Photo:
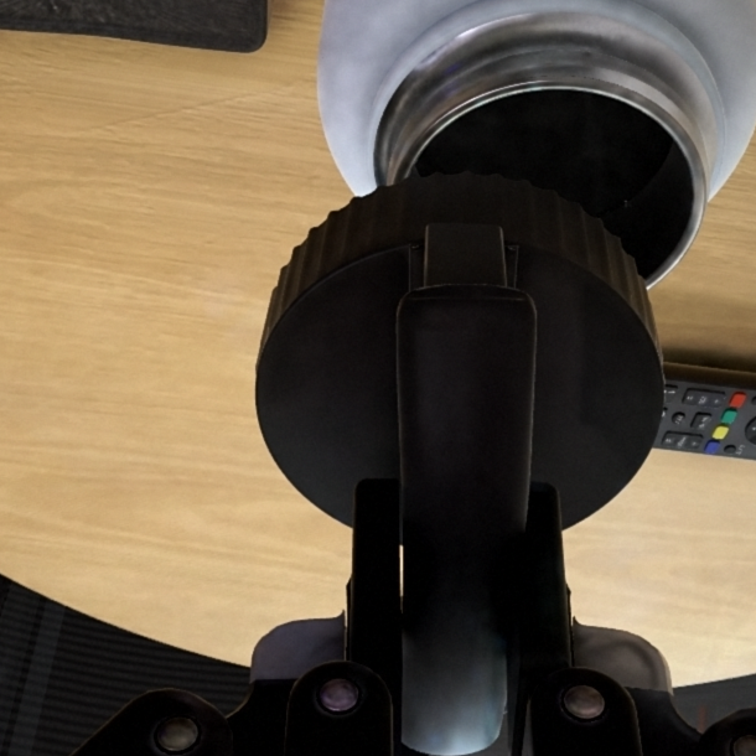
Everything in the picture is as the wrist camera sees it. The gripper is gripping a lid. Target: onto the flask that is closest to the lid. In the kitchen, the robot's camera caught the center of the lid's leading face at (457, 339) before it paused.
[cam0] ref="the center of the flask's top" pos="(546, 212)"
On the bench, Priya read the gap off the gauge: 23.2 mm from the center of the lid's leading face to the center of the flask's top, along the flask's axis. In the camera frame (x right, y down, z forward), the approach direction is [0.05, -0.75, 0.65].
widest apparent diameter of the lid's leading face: 385 px
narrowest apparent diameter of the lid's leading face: 309 px
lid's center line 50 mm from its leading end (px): (456, 540)
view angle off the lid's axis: 37°
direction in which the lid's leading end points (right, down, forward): [0.07, -0.64, 0.76]
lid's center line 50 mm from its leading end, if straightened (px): (458, 573)
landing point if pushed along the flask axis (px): (457, 252)

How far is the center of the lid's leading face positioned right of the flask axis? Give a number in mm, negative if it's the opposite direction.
-16.9

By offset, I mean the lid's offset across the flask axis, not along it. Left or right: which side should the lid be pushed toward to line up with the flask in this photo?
right

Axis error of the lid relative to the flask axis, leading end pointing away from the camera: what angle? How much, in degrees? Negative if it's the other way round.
9

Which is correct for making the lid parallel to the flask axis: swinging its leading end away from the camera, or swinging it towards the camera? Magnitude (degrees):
towards, 9°

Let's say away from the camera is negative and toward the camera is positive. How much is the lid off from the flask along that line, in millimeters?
-8.5 mm
